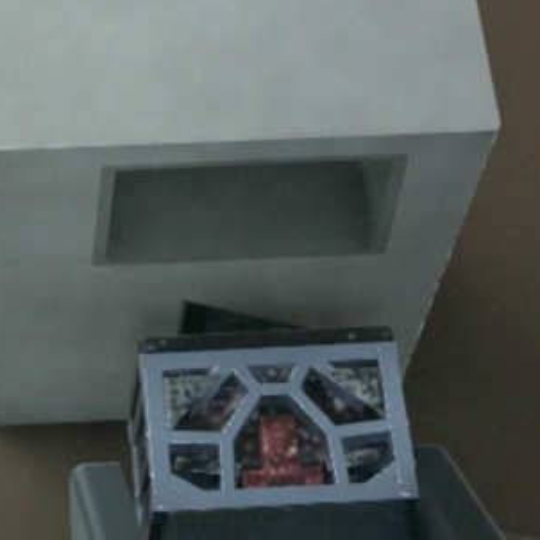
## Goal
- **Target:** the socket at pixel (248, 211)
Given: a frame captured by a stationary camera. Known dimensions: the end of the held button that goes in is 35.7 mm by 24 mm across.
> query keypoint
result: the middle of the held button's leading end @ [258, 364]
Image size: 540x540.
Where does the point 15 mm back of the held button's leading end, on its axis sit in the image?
[271, 465]
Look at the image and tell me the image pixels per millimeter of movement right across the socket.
7.7
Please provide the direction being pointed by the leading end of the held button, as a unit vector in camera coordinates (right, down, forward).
[-0.06, -0.84, 0.53]
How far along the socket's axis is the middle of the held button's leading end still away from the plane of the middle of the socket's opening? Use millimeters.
11.4 mm
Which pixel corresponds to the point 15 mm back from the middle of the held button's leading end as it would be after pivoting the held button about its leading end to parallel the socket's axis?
[270, 466]
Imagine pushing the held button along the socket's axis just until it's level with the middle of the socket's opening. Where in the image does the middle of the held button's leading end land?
[249, 290]
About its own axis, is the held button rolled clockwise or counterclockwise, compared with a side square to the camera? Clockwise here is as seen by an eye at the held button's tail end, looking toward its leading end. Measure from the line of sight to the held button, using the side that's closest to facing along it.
clockwise
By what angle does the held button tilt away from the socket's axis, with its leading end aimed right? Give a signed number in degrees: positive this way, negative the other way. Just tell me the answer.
-0.6
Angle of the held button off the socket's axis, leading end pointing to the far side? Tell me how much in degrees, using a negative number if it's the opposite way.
0.7
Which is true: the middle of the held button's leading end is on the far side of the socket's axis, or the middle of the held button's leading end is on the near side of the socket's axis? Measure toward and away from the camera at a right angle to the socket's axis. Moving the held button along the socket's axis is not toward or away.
far side
